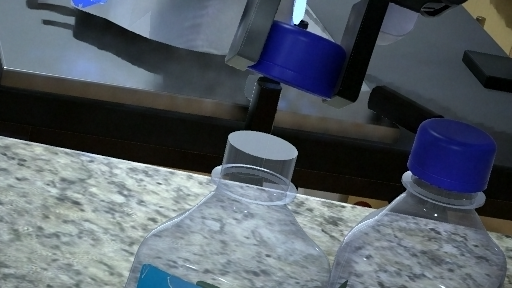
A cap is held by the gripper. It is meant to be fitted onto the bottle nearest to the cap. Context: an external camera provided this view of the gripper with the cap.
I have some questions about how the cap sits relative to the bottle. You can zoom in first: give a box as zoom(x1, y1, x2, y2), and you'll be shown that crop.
zoom(110, 0, 370, 260)
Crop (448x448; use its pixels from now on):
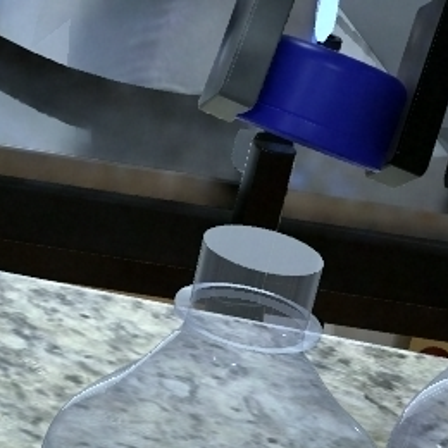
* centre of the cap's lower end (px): [305, 144]
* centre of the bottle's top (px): [263, 249]
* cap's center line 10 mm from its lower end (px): [324, 97]
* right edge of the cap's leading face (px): [379, 173]
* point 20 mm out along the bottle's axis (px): [286, 157]
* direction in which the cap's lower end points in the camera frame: [-0.36, 0.93, 0.01]
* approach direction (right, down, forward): [-0.23, 0.91, 0.34]
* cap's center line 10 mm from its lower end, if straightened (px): [317, 97]
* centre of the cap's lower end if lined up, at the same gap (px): [294, 128]
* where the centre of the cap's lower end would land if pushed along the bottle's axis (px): [274, 267]
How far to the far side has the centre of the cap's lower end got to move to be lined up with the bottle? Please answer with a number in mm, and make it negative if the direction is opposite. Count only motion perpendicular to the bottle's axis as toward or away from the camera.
9
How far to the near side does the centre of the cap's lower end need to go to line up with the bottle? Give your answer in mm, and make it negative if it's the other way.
-9
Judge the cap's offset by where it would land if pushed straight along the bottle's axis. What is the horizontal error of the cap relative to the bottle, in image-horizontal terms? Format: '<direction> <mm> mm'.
right 3 mm
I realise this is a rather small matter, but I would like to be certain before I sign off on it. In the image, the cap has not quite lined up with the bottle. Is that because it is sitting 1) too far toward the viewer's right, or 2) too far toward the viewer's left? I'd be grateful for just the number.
1
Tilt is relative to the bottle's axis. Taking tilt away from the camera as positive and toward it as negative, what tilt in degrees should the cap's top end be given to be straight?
-19°
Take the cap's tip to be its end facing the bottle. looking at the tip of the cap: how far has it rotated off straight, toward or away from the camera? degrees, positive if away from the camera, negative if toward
-19°
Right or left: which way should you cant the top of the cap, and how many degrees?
Left, 7 degrees
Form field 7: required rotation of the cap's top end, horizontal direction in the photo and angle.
Left, 7°
